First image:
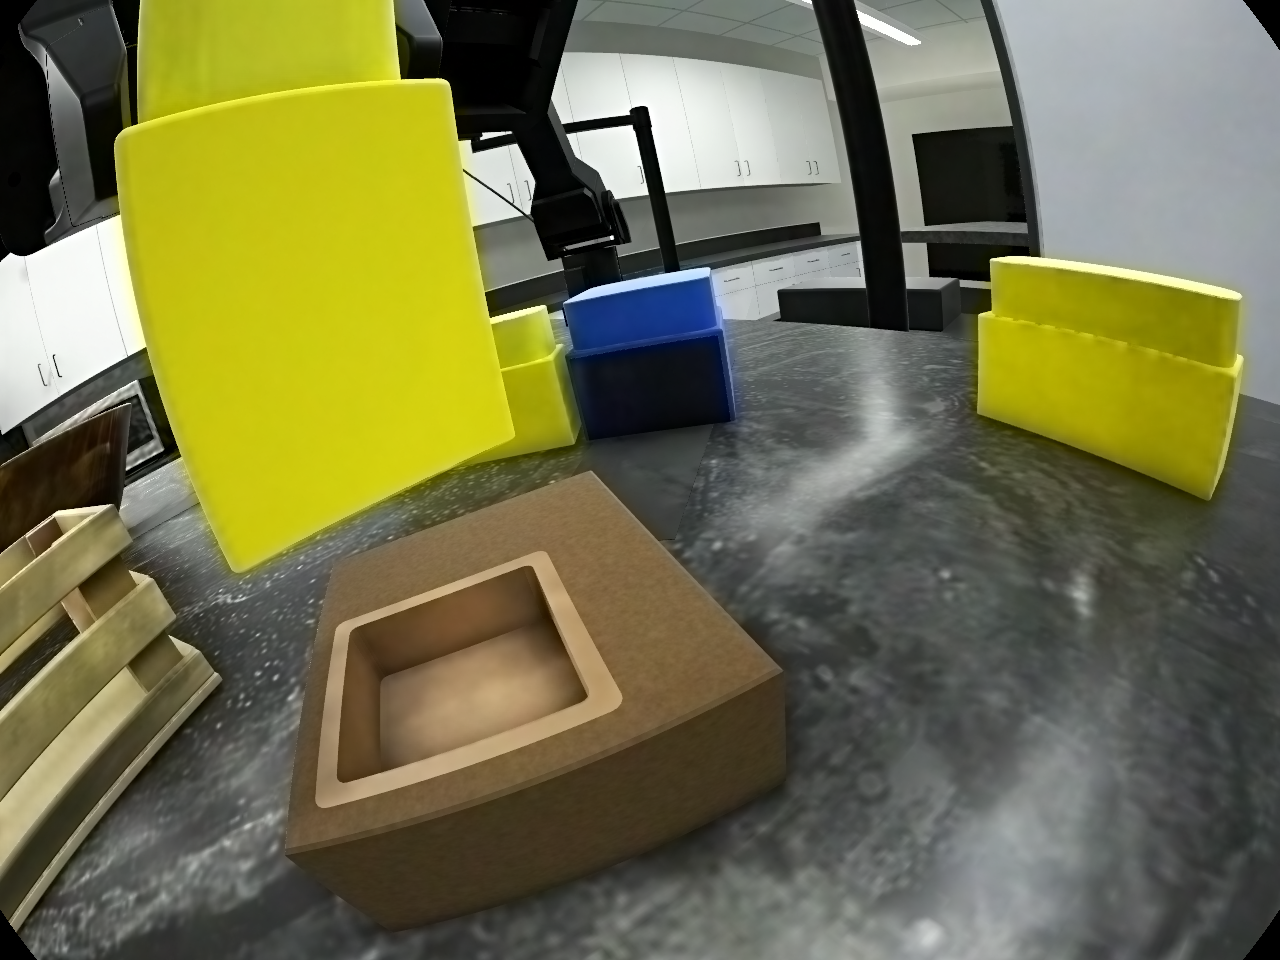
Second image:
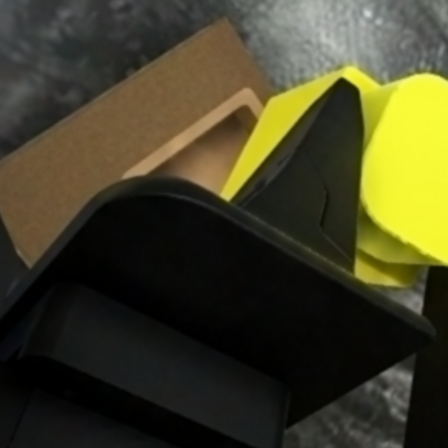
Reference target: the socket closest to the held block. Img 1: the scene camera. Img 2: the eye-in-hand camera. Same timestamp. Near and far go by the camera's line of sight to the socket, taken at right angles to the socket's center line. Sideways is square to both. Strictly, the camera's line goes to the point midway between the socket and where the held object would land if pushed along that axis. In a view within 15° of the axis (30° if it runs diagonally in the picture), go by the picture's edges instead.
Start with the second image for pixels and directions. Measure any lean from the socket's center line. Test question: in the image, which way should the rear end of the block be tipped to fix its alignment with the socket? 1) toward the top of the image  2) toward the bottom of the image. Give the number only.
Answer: 2
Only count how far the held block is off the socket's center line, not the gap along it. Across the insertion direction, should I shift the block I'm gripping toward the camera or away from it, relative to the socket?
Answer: I should shift it toward the camera.
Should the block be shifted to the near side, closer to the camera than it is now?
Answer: Yes
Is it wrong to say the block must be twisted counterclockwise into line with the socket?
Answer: Yes
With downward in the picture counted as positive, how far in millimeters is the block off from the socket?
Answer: -2.1 mm
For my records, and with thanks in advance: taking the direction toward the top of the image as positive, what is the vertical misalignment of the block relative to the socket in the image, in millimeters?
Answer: +2.1 mm
